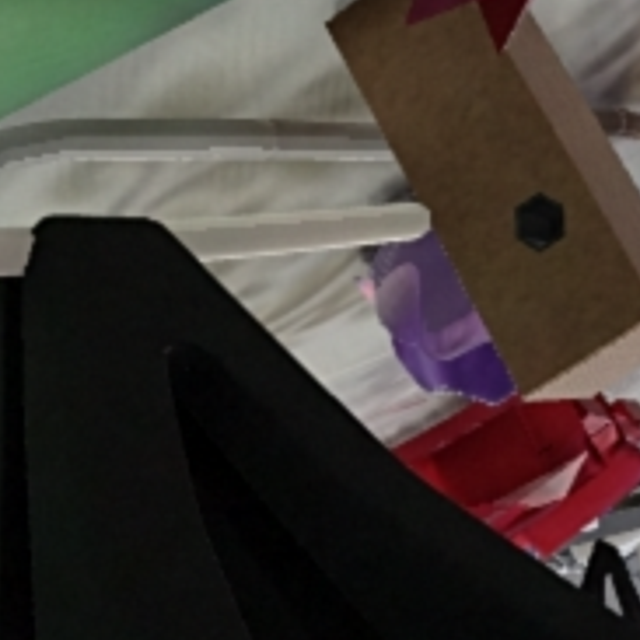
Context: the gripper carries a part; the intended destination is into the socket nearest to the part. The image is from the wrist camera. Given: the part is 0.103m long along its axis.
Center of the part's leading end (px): x=418, y=220
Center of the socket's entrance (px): x=539, y=222
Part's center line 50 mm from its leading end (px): x=114, y=245
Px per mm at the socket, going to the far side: 7.6
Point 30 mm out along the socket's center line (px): x=438, y=196
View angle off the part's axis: 33°
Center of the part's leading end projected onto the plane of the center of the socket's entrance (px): x=467, y=231
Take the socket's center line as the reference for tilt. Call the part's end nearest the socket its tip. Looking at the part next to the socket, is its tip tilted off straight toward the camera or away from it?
Its tip is tilted off toward the camera.
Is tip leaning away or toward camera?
toward
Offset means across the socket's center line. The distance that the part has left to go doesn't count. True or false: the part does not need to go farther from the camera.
True
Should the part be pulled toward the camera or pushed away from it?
pulled
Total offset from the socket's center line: 9.7 mm
